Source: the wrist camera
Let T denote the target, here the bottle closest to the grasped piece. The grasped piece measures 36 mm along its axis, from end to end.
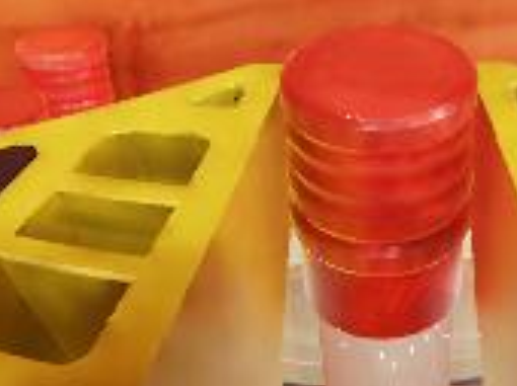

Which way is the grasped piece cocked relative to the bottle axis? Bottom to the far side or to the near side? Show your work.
Bottom at [382, 285]
30 mm back along its center line: [379, 114]
If it were straight, that would be at [376, 99]
The difference has a component of 13.1 px to the near side
At about 3.8 px/mm, that's 13.1 / 3.8 = 3.4 mm
Its upper end leans asin(3.4 / 30) = 7° that way, so its bottom points to the far side
Answer: Far side

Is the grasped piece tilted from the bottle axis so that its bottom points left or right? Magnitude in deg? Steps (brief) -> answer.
Bottom at [382, 285]
30 mm back along its center line: [379, 114]
If it were straight, that would be at [376, 99]
The difference has a component of 2.2 px right
At about 8.57 px/mm, that's 2.2 / 8.57 = 0.3 mm
Its upper end leans asin(0.3 / 30) = 1° that way, so its bottom points left
Answer: Left, 1 degree
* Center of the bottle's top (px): [384, 295]
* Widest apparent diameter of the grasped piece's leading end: 154 px
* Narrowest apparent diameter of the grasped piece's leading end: 106 px
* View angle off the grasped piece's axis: 42 degrees
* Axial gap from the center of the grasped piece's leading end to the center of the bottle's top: 1.5 mm
